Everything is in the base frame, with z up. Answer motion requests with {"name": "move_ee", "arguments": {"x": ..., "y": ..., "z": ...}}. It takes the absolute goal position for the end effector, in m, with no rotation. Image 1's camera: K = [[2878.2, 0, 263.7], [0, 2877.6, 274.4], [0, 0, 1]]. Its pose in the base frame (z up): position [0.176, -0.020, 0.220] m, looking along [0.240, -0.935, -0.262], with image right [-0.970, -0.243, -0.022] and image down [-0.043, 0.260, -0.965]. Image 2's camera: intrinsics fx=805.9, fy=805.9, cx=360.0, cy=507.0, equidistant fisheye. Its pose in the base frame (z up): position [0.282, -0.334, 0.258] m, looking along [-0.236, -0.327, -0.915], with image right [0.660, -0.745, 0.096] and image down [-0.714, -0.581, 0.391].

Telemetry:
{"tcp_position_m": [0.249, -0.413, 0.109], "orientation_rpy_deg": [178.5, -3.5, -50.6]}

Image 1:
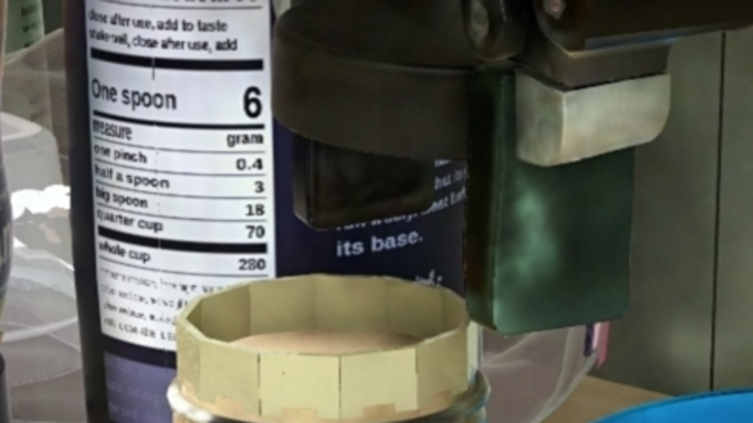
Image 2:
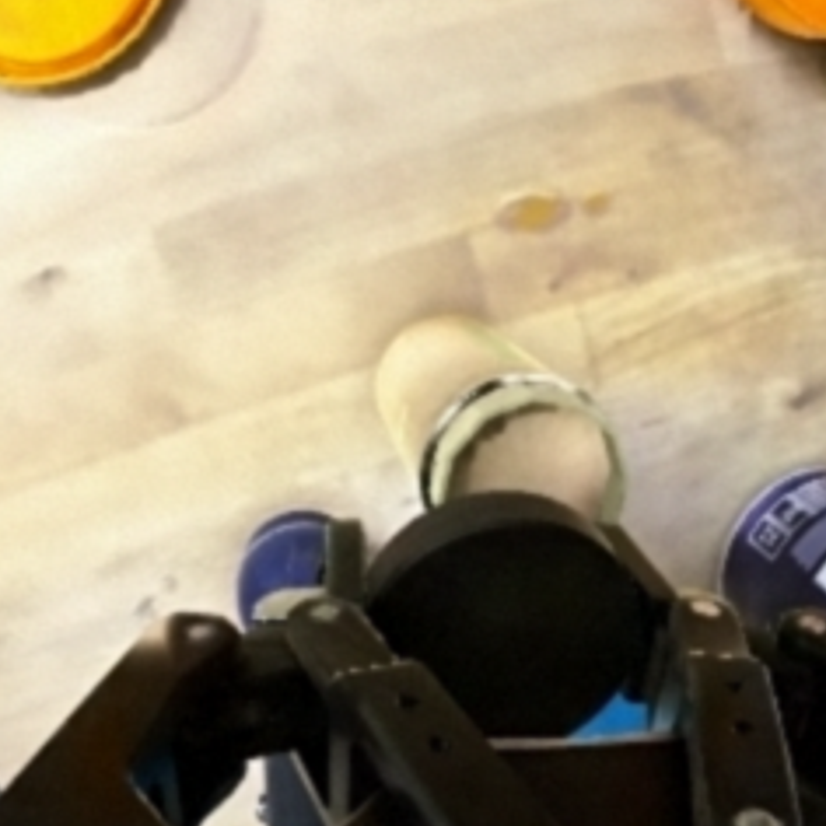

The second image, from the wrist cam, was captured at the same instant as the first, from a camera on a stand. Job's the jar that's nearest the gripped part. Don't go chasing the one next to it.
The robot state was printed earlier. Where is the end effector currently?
[0.249, -0.413, 0.109]
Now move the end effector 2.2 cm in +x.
{"name": "move_ee", "arguments": {"x": 0.271, "y": -0.413, "z": 0.109}}
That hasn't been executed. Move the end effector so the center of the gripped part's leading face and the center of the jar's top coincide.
{"name": "move_ee", "arguments": {"x": 0.268, "y": -0.419, "z": 0.078}}
